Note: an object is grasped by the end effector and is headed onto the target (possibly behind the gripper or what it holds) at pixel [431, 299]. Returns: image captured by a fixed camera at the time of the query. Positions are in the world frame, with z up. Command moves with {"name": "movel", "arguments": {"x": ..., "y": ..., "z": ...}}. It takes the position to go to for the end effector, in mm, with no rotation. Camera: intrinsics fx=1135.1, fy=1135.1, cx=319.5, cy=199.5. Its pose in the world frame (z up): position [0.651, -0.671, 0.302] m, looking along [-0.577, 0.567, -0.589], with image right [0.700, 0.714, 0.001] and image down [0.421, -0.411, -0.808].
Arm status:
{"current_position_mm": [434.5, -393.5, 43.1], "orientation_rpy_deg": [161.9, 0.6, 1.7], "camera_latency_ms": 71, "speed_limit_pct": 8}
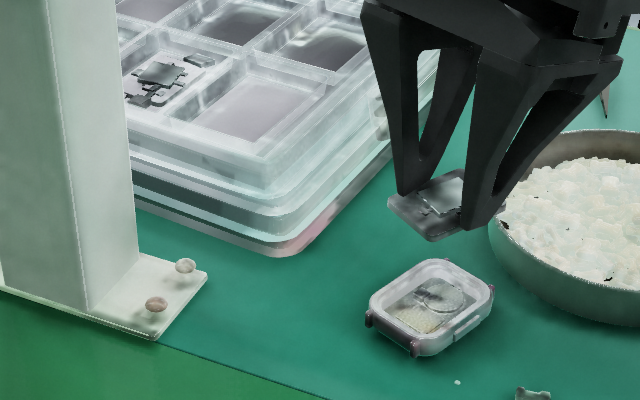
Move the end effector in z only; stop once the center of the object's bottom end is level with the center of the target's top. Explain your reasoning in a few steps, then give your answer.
Now at [434.5, -393.5, 43.1]
Move by [0.0, 0.0, -32.5]
x: 434.5 + 0.0 = 434.5
y: -393.5 + 0.0 = -393.5
z: 43.1 - 32.5 = 10.6
Final answer: {"name": "movel", "arguments": {"x": 434.5, "y": -393.5, "z": 10.6}}

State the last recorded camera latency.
71 ms

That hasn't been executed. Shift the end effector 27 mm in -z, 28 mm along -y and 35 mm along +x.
{"name": "movel", "arguments": {"x": 469.5, "y": -421.5, "z": 16.1}}
